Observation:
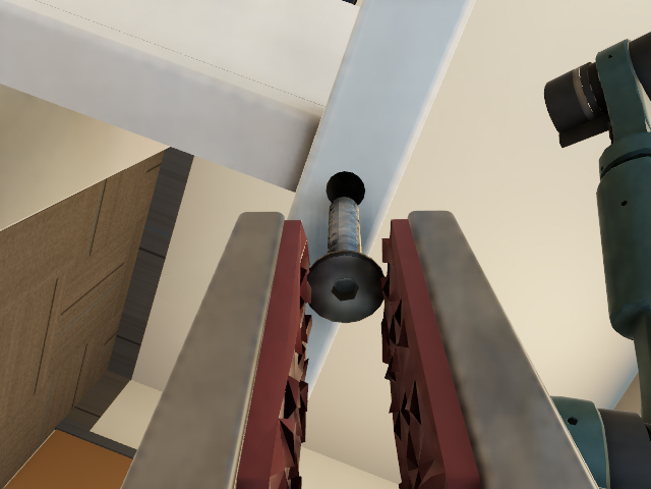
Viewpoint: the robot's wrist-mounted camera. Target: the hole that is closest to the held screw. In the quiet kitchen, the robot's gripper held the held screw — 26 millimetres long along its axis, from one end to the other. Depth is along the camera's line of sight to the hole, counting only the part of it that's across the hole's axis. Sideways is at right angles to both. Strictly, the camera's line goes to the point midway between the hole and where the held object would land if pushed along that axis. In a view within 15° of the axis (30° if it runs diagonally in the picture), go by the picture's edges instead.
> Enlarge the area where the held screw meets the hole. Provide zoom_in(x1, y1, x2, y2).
zoom_in(230, 150, 410, 330)
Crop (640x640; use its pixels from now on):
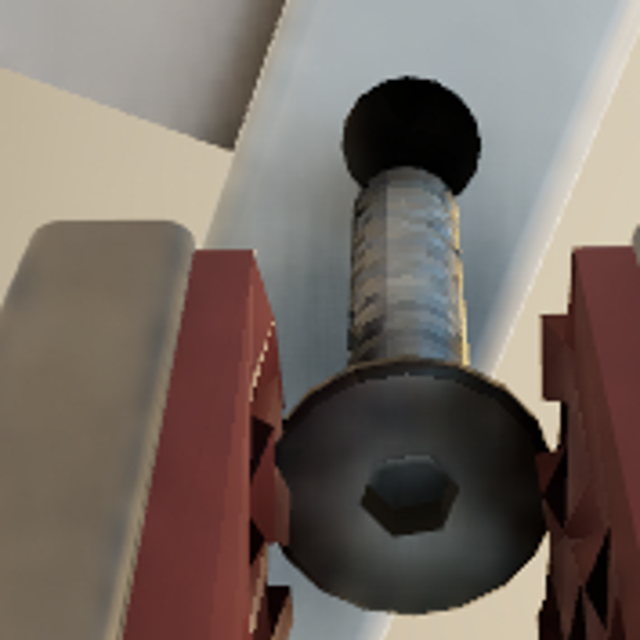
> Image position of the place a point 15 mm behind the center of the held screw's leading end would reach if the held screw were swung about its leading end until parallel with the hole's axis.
[357, 330]
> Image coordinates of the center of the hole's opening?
[411, 145]
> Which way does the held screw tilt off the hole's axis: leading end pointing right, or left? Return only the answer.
Left
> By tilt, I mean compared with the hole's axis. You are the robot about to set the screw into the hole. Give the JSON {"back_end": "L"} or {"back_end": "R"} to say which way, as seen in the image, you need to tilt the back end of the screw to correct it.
{"back_end": "L"}
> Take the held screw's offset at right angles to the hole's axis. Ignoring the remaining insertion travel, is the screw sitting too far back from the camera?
Yes.
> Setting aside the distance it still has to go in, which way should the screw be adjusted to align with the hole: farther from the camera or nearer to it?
Nearer
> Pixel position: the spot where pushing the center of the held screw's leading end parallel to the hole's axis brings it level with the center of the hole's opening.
[406, 206]
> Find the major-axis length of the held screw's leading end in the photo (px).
104
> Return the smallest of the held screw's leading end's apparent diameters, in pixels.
95
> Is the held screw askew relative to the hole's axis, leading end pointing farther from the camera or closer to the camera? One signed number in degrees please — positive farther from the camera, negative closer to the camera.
-1
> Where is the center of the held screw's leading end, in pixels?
[404, 210]
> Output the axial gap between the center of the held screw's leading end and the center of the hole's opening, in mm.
0.6
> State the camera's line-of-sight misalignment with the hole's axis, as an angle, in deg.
18
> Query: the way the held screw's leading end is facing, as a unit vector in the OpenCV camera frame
[0.02, -0.44, 0.90]
